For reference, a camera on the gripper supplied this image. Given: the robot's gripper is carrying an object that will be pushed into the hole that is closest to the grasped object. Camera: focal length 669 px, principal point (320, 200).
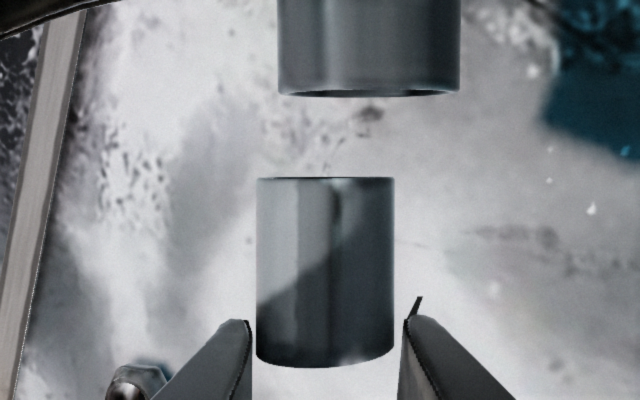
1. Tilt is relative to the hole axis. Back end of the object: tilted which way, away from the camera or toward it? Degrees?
Toward the camera, 6°

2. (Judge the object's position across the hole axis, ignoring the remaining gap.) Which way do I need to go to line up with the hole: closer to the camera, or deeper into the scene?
Deeper into the scene.

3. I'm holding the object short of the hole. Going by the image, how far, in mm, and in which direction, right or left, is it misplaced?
6.2 mm, left

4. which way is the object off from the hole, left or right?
left

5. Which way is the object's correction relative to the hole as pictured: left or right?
Right
